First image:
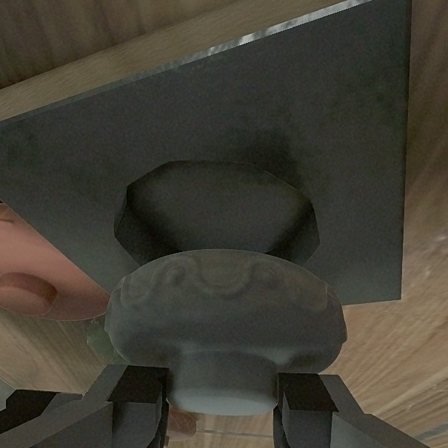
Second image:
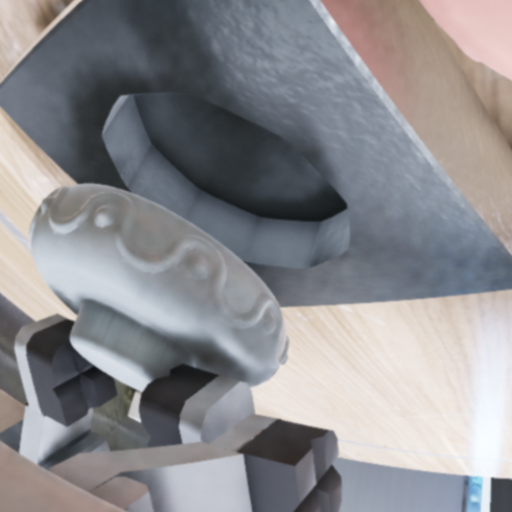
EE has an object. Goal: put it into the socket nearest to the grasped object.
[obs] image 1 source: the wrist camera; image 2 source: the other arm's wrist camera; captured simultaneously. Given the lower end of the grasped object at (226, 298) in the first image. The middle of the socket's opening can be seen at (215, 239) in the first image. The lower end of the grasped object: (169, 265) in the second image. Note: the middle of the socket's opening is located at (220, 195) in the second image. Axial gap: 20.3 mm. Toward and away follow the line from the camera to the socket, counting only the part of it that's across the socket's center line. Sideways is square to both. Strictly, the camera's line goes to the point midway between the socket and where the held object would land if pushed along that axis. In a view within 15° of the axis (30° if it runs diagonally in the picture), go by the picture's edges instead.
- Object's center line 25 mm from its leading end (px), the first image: (221, 398)
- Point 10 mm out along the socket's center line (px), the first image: (212, 265)
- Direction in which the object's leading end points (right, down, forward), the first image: [0.05, -0.77, 0.64]
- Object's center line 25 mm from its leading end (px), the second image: (125, 366)
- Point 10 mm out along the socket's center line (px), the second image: (204, 231)
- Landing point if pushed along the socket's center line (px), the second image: (202, 191)
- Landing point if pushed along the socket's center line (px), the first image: (230, 242)
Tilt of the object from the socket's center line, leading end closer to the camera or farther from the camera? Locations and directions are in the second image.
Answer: Farther
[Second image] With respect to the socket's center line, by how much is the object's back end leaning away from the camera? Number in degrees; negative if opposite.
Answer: -2
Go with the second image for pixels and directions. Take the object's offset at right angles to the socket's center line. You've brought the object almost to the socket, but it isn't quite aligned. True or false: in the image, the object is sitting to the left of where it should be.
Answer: True
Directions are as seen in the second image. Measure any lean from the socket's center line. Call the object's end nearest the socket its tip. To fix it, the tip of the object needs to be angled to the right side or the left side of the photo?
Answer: It needs to be angled to the left side.
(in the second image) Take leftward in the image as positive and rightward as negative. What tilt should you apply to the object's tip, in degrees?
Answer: 3°
